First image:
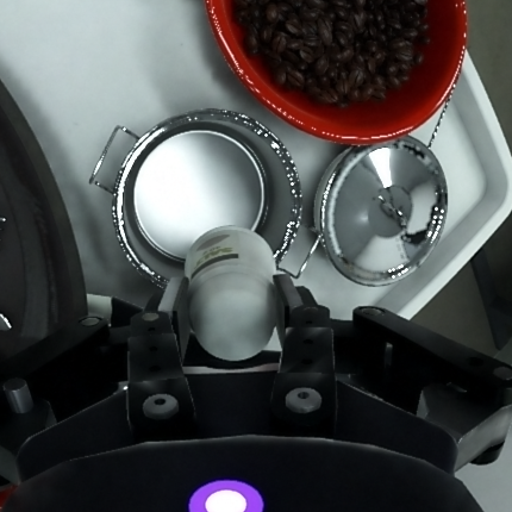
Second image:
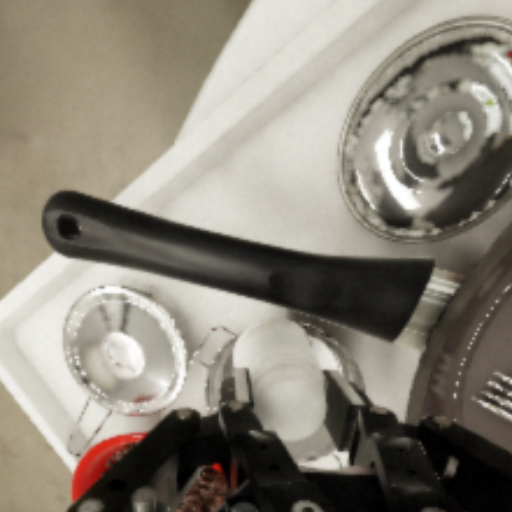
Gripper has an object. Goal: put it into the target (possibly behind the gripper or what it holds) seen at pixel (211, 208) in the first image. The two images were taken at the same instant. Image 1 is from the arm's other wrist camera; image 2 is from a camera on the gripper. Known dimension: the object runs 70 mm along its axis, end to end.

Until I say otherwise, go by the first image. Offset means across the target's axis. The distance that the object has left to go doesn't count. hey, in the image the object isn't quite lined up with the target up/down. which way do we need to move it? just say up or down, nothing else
up

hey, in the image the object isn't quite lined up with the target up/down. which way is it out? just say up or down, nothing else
down
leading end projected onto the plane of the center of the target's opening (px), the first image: x=227, y=264

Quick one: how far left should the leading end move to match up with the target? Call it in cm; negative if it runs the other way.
0.8

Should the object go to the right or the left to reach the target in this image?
The left
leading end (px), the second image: x=272, y=355
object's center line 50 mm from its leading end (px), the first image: x=233, y=309
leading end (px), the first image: x=230, y=268
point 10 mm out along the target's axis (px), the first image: x=215, y=211

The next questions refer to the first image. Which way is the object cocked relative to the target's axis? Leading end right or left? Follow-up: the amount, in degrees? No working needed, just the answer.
right, 13 degrees

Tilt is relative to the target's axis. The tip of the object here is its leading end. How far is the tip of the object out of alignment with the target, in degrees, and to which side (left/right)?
13 degrees, right
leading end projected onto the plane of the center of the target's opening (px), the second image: x=273, y=352
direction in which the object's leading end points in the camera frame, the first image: [-0.08, -0.09, 0.99]
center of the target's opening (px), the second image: x=279, y=399
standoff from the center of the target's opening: 0.7 cm
